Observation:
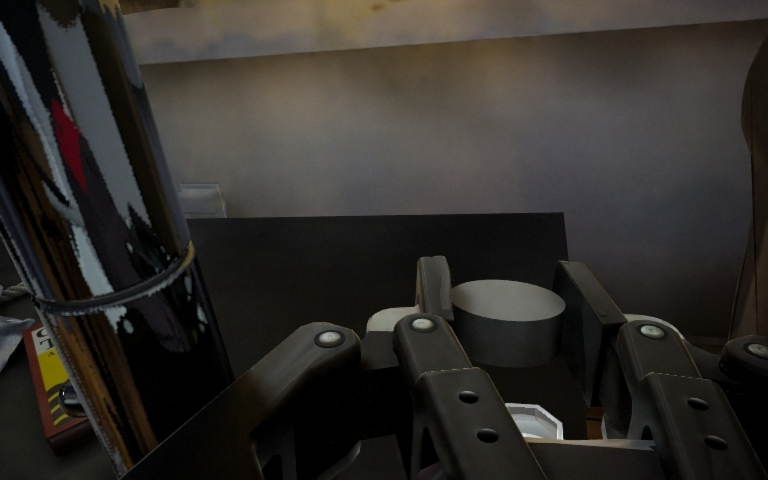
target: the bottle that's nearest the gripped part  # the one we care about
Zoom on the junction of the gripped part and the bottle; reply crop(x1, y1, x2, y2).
crop(350, 210, 620, 480)
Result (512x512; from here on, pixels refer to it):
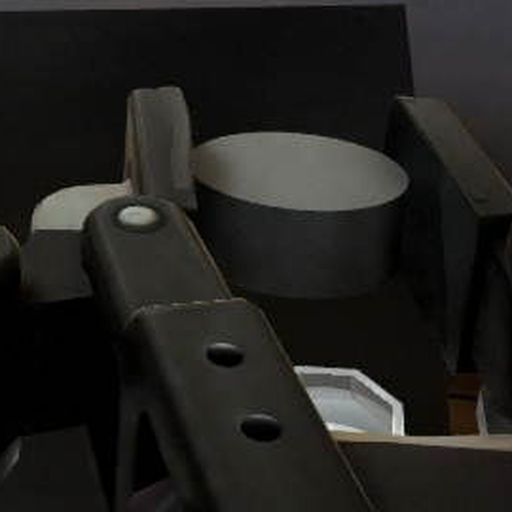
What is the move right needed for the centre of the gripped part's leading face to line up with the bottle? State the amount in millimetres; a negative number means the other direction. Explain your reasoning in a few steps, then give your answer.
Bottom at [289, 248], bottle at [325, 422]
Gap along the axis ≈ 33.7 mm
Pushed straight on, it lands at [295, 422]
Its miss has a component of 29.4 px left
Scale that way ≈ 6.7 px/mm
Offset = 29.4 / 6.7 = 4.4 mm
Answer: 4.4
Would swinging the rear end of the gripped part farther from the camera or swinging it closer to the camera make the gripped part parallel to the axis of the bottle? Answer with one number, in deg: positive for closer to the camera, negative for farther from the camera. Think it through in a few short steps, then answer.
If it were straight, the gripped part would be seen about 51° from end-on
It's seen about 66° from end-on
Its rear end leans 66 - 51 = 15° farther from the camera, so its bottom points closer to the camera
Answer: 15
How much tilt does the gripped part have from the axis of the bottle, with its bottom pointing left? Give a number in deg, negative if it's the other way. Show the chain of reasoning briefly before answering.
Bottom at [289, 248]
10 mm back along its center line: [294, 181]
If it were straight, that would be at [287, 190]
The difference has a component of 7.7 px right
At about 7.51 px/mm, that's 7.7 / 7.51 = 1.0 mm
Its rear end leans asin(1.0 / 10) = 6° that way, so its bottom points left
Answer: 6
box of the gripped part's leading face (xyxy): [182, 207, 398, 298]
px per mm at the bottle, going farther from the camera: 5.0
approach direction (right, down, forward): [0.12, 0.87, 0.48]
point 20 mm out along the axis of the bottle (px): [323, 323]
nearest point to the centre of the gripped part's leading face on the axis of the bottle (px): [321, 248]
